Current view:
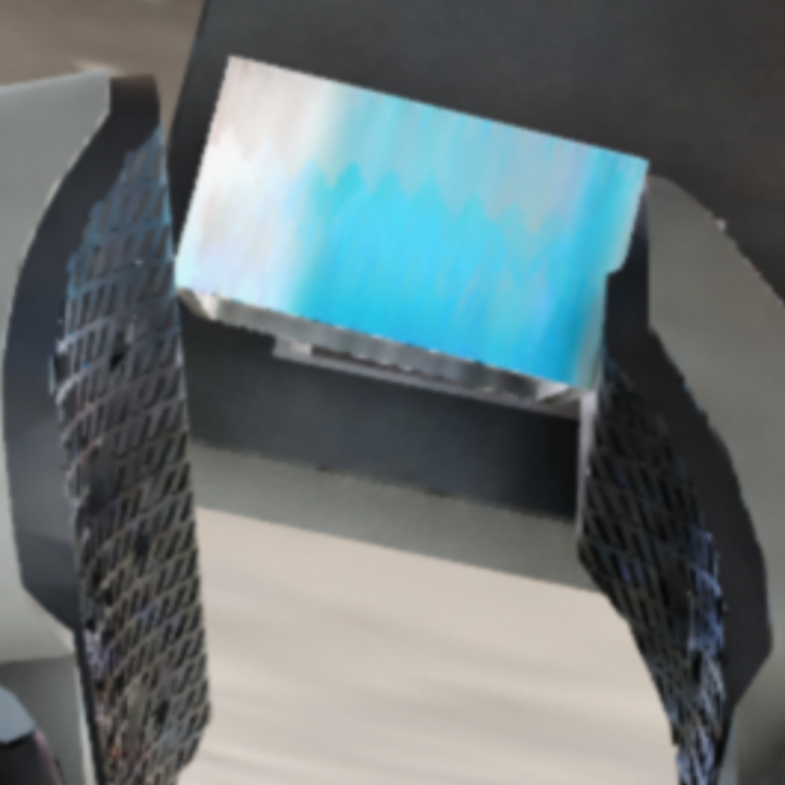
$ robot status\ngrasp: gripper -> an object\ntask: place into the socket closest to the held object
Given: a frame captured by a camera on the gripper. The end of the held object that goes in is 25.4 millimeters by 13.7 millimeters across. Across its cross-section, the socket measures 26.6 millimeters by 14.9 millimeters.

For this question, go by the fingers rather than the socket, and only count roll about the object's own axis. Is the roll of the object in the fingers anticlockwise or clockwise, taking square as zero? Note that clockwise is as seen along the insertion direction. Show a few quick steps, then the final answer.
Across its leading end, its midline runs from [220, 218] to [577, 308]
Square in the fingers, that would run from [214, 268] to [582, 257]
So it's rolled about 16° clockwise
Answer: clockwise
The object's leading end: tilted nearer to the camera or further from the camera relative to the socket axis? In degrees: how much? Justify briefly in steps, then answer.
Leading end at [398, 263]
20 mm back along its center line: [403, 231]
If it were straight, that would be at [400, 163]
The difference has a component of 65.7 px nearer to the camera
At about 15.66 px/mm, that's 65.7 / 15.66 = 4.2 mm
Its back end leans asin(4.2 / 20) = 12° that way, so its leading end points further from the camera
Answer: further, 12°
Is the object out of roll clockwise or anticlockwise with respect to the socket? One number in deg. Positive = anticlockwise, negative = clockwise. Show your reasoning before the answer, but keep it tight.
Across its leading end, its midline runs from [220, 218] to [577, 308]
Matched to the socket, that would run from [218, 224] to [579, 302]
So it's rolled about 2° clockwise
Answer: -2
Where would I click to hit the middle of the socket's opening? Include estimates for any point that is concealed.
[501, 287]
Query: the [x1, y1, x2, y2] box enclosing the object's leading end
[194, 122, 600, 407]
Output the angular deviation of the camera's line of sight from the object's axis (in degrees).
6°
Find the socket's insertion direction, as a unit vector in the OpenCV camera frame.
[-0.01, 0.40, 0.92]
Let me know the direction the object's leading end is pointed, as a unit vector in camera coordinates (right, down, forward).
[-0.01, 0.19, 0.98]
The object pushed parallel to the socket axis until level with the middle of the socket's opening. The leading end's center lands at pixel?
[398, 275]
